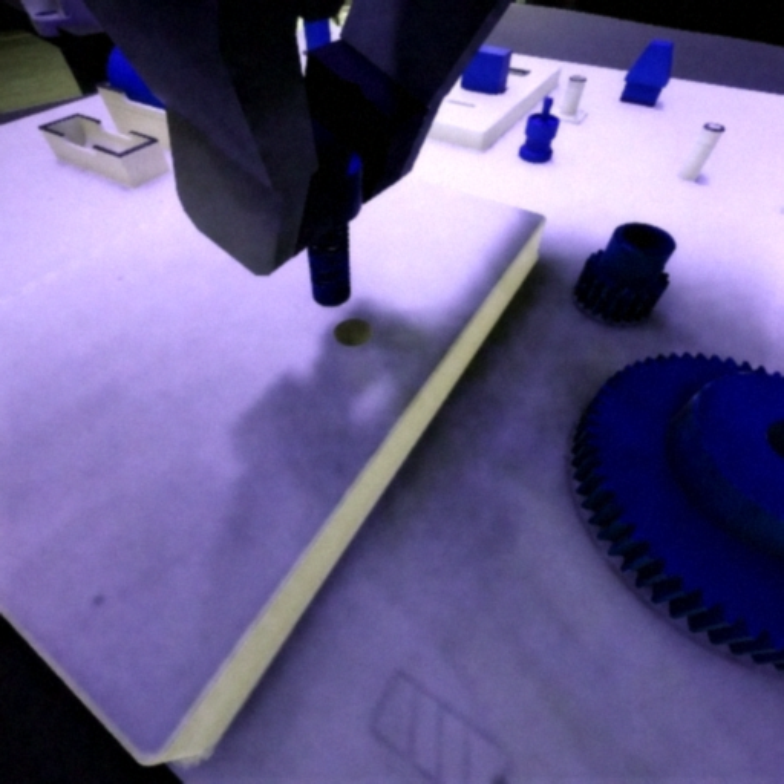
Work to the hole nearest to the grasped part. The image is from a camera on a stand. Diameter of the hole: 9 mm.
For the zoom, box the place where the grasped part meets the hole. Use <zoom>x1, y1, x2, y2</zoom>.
<zoom>230, 210, 400, 380</zoom>
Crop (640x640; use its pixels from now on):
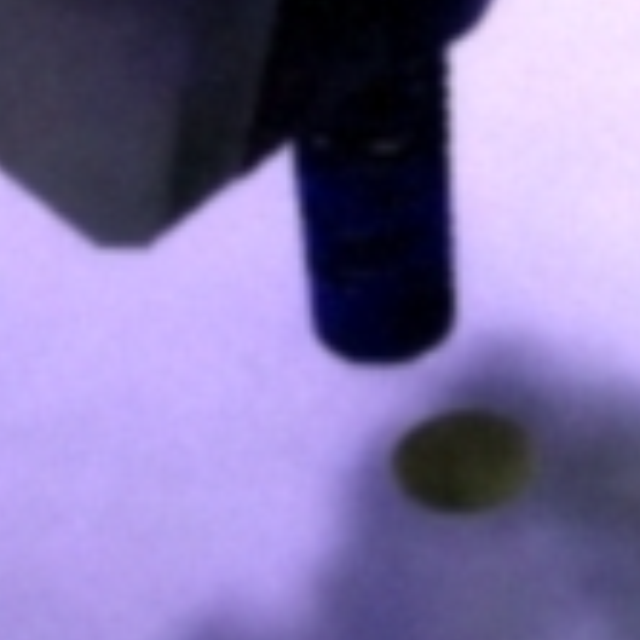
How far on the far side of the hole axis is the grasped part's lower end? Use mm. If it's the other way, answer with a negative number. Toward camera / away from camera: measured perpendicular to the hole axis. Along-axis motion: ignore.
2
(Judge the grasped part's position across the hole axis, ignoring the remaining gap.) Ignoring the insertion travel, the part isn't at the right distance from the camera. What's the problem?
It's too far from the camera.
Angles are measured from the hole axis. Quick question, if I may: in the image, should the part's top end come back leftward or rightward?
It should come back 3° leftward.
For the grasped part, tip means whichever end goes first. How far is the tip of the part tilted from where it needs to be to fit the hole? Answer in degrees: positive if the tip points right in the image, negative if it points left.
-3°
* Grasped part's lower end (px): (385, 322)
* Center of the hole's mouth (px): (465, 459)
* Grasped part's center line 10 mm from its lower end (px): (373, 174)
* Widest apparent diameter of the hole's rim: 145 px
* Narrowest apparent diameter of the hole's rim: 101 px
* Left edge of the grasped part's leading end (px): (312, 327)
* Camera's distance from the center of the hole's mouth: 9.5 cm
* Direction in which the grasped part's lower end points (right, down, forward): [-0.06, 0.59, 0.81]
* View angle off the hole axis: 46 degrees
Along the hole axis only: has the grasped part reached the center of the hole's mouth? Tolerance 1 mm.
No
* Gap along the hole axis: 9 mm
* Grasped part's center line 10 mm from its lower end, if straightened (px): (363, 171)
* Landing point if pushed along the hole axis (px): (402, 439)
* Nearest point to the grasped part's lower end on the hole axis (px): (453, 342)
